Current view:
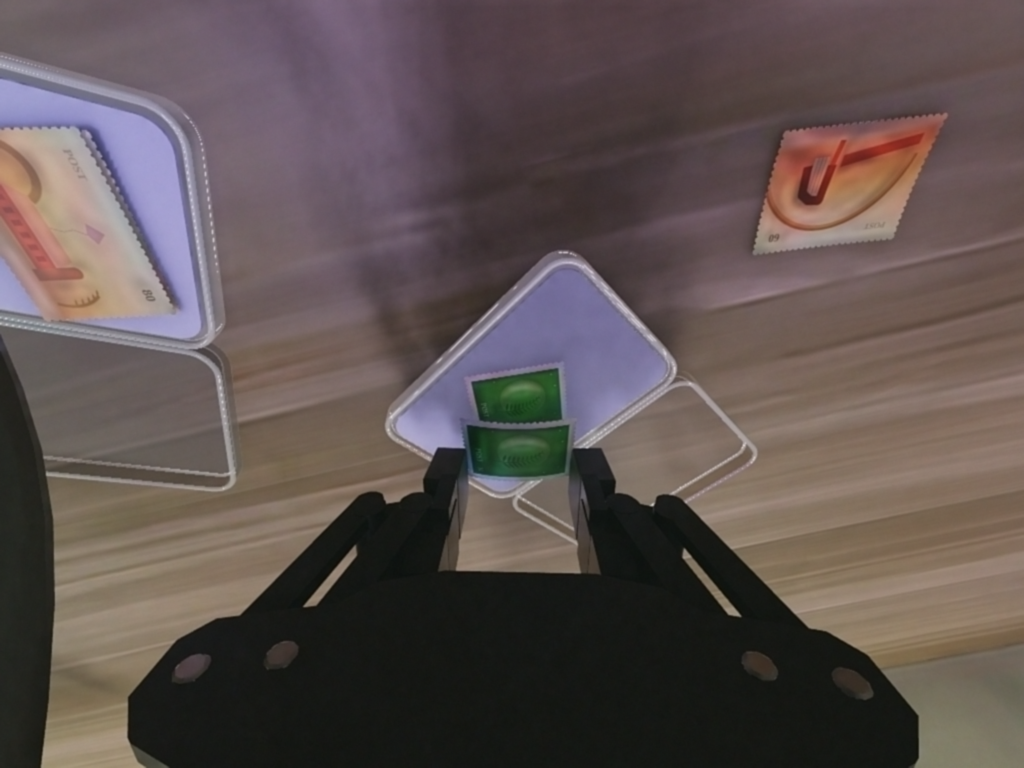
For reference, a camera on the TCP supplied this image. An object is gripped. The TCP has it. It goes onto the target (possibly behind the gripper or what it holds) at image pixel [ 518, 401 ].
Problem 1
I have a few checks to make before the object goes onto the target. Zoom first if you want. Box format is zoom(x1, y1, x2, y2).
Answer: zoom(380, 350, 580, 550)
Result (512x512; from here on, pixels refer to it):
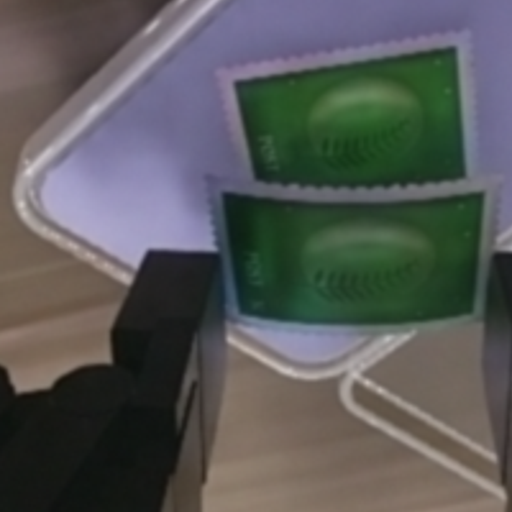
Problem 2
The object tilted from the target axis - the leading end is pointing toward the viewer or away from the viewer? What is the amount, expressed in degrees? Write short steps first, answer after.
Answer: Leading end at (354, 250)
10 mm back along its center line: (354, 329)
If it were straight, that would be at (365, 322)
The difference has a component of 6.2 px away from the viewer
At about 6.71 px/mm, that's 6.2 / 6.71 = 0.9 mm
Its back end leans asin(0.9 / 10) = 5° that way, so its leading end points toward the viewer
=> 5° toward
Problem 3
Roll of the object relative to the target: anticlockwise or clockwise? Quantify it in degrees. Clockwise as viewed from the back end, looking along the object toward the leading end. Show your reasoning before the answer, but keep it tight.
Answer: Across its leading end, its midline runs from (215, 251) to (495, 249)
Matched to the target, that would run from (217, 259) to (495, 241)
So it's rolled about 5° clockwise
=> 5° clockwise
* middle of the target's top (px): (355, 131)
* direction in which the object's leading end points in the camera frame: [0.01, -0.68, 0.74]
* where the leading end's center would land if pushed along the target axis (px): (337, 132)
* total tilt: 9°
